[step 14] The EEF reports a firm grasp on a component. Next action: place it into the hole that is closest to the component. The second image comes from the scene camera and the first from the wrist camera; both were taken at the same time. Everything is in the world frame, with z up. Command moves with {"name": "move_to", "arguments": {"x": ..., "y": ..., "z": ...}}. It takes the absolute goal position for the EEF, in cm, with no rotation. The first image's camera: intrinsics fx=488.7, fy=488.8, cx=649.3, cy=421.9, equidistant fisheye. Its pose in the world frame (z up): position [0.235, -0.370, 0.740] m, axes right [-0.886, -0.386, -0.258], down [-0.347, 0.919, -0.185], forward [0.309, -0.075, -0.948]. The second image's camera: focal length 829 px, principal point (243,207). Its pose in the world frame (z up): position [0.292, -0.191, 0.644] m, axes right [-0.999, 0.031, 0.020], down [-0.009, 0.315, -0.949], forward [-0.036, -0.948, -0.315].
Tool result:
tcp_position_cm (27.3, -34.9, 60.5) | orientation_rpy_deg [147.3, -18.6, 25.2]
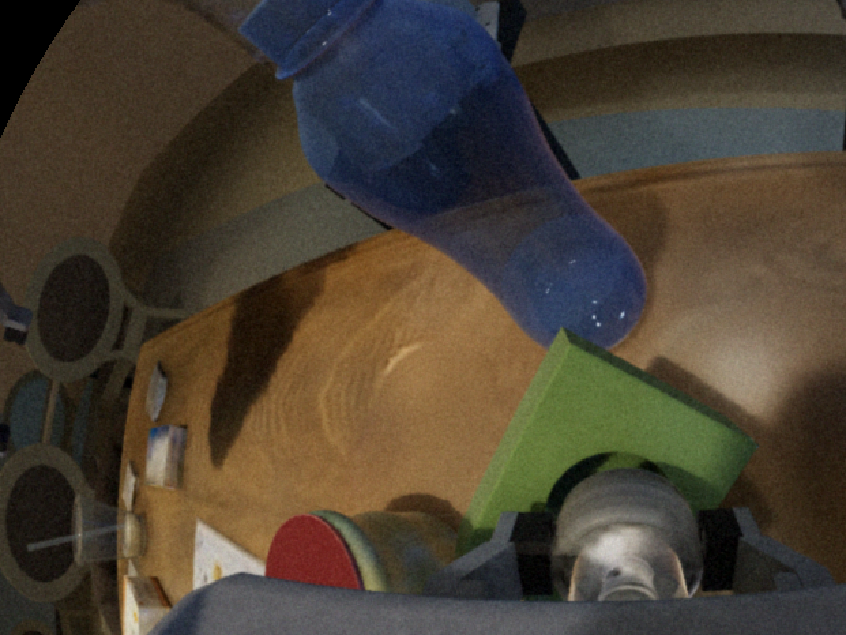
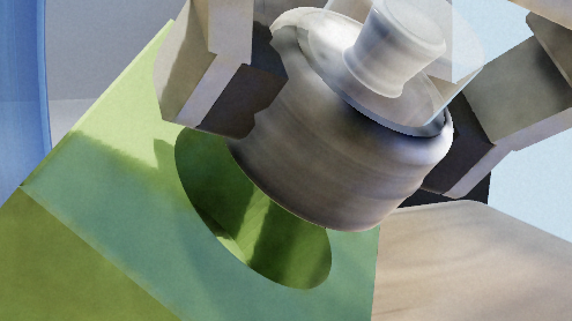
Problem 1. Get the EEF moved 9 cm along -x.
{"name": "move_to", "arguments": {"x": 18.3, "y": -34.9, "z": 60.5}}
